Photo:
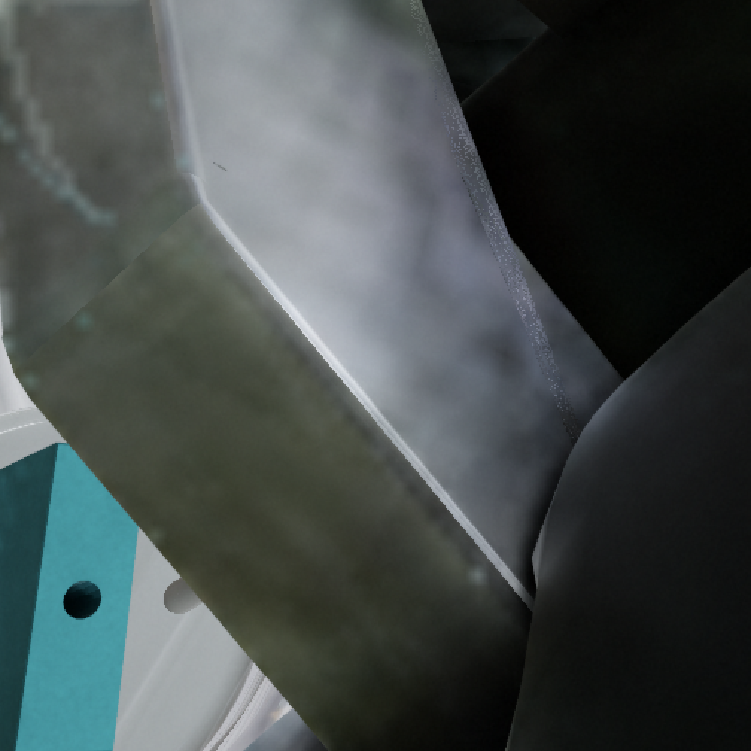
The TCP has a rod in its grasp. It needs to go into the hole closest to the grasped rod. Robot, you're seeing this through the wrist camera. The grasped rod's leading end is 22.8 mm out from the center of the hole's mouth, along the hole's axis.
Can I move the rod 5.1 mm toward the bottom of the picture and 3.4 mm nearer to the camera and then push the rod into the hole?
Not yet. That move goes the wrong way. Tilt the rod's rear end 6° toward the bottom of the picture, pivoting on its leading end. Move the rod 5.1 mm toward the top of the picture and 3.4 mm nearer to the camera. Then push it straight in.
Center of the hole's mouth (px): (82, 599)
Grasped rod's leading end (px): (174, 600)
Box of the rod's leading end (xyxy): [159, 585, 189, 615]
